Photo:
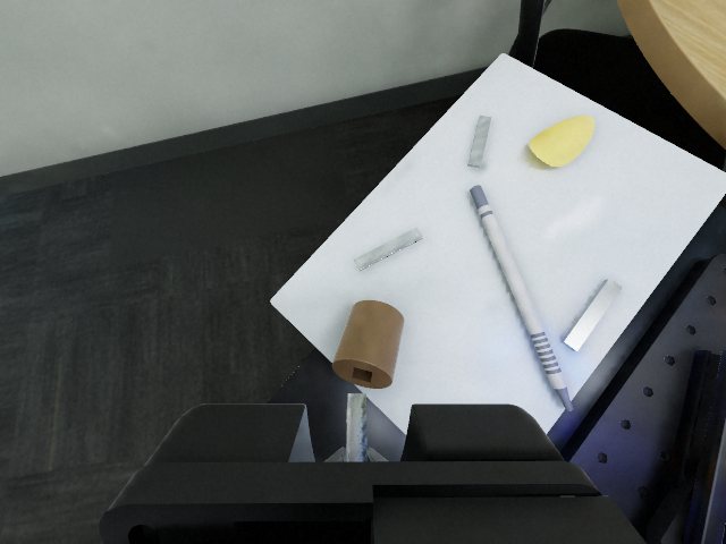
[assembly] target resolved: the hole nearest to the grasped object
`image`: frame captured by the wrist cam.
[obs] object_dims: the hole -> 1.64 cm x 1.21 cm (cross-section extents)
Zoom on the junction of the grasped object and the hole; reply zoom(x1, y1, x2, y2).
zoom(240, 340, 400, 500)
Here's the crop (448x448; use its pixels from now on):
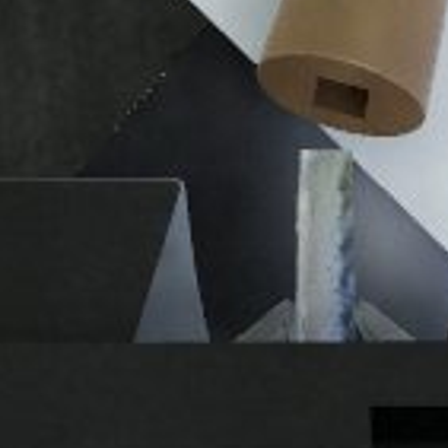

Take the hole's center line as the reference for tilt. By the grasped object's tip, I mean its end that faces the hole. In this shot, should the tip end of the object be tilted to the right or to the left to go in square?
It should be tilted to the right.

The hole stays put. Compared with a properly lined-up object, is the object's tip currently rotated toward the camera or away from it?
The tip is rotated 6° away from the camera.

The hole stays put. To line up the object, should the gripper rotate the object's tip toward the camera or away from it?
Rotate the tip 6° toward the camera.

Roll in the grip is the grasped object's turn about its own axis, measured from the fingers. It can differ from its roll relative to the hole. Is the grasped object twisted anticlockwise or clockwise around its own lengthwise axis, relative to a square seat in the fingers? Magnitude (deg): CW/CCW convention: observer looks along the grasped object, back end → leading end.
Clockwise, 2°
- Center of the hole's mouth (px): (339, 97)
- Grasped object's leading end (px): (324, 163)
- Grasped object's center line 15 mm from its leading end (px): (324, 245)
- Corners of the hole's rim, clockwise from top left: (312, 74), (369, 90), (364, 120), (311, 105)
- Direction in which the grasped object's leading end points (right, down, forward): [-0.01, -0.70, 0.71]

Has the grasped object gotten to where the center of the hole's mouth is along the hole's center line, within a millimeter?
No
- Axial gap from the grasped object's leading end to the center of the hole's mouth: 14.5 mm
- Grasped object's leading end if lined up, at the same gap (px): (320, 166)
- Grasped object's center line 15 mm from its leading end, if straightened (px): (303, 243)
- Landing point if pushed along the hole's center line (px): (343, 94)
